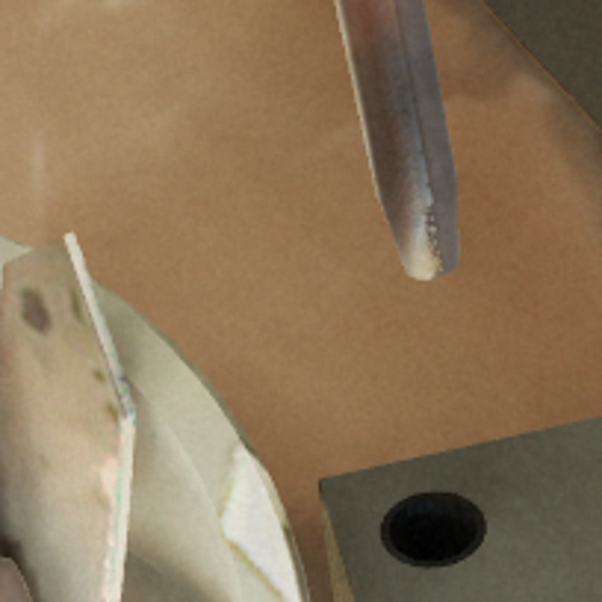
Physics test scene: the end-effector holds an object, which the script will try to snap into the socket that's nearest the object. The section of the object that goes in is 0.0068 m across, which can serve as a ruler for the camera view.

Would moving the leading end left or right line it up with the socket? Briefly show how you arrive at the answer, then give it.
Leading end at (432, 264), socket at (432, 529)
Gap along the axis ≈ 31.8 mm
Pushed straight in, it lands at (452, 521)
Its miss has a component of 19.9 px right
Scale that way ≈ 10.36 px/mm
Offset = 19.9 / 10.36 = 1.9 mm
Answer: Left
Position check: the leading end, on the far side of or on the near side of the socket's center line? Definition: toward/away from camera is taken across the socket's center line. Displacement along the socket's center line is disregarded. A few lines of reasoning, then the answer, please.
Leading end at (432, 264), socket at (432, 529)
Gap along the axis ≈ 31.8 mm
Pushed straight in, it lands at (452, 521)
Its miss has a component of 6.5 px to the far side
Scale that way ≈ 7.41 px/mm
Offset = 6.5 / 7.41 = 0.9 mm
Answer: Far side
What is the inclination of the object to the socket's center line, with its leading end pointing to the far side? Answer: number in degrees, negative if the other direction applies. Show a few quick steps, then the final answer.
Leading end at (432, 264)
20 mm back along its center line: (390, 53)
If it were straight, that would be at (416, 66)
The difference has a component of 18.2 px to the far side
At about 7.14 px/mm, that's 18.2 / 7.14 = 2.5 mm
Its rear end leans asin(2.5 / 20) = 7° that way, so its leading end points to the near side
Answer: -7
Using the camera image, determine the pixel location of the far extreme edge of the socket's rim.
(430, 497)
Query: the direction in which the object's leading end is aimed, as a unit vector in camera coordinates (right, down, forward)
[0.21, 0.75, 0.63]
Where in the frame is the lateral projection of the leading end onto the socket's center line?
(410, 272)
